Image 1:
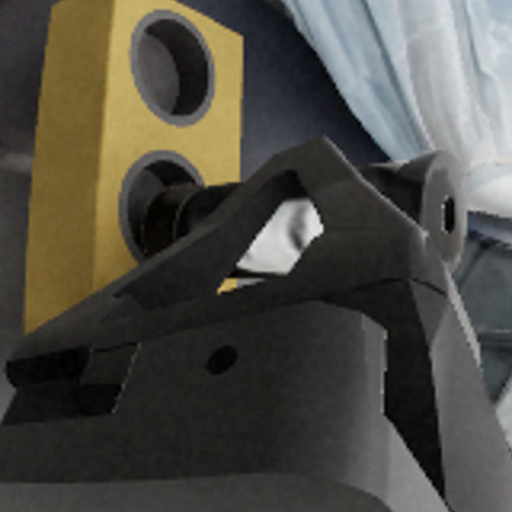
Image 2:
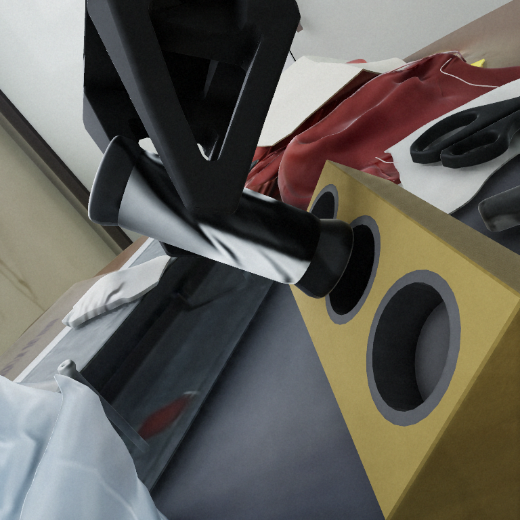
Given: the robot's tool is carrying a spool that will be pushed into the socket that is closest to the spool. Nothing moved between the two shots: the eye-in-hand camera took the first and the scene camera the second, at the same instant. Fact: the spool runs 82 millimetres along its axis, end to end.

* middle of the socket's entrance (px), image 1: [168, 212]
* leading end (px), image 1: [178, 234]
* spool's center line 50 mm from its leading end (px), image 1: [322, 225]
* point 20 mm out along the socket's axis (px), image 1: [220, 207]
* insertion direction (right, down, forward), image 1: [-0.79, 0.07, 0.61]
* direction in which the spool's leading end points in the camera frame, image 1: [-0.74, 0.07, 0.67]
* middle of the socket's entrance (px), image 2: [349, 269]
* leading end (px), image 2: [334, 261]
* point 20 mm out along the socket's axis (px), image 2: [296, 254]
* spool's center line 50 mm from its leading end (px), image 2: [200, 212]
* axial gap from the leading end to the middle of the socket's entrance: 3.7 mm
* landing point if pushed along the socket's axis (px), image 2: [343, 263]
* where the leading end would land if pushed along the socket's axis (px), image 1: [169, 234]
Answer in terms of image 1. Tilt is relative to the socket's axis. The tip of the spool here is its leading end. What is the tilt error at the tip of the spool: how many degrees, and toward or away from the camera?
4° away from the camera
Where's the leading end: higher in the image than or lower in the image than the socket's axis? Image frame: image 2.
higher
